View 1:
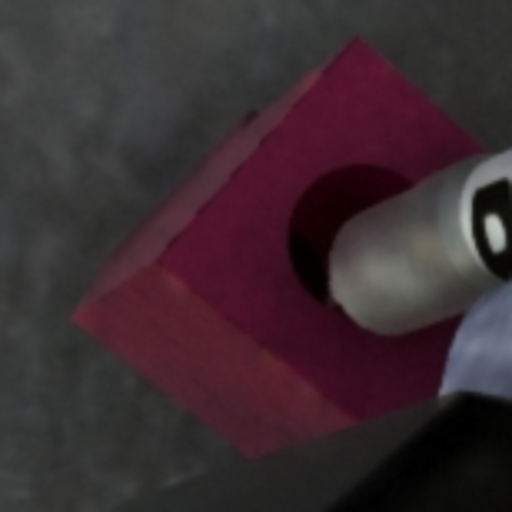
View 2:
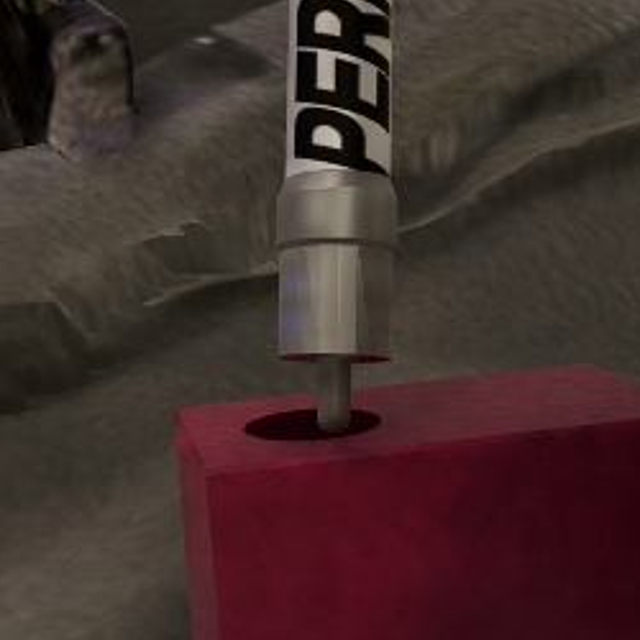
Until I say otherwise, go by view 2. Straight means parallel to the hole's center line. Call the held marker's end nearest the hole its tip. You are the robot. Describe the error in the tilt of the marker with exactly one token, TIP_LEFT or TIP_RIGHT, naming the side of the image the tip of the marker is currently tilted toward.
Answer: TIP_LEFT
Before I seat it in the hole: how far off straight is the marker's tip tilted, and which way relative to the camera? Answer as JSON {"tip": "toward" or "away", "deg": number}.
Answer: {"tip": "toward", "deg": 16}
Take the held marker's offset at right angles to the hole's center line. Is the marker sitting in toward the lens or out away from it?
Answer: in
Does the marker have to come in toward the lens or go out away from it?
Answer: out
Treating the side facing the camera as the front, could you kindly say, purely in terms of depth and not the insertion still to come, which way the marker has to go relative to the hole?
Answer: Toward the back
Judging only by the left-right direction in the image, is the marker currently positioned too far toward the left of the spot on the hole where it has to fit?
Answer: No
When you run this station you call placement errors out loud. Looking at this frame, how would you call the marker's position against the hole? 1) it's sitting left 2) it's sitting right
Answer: 2
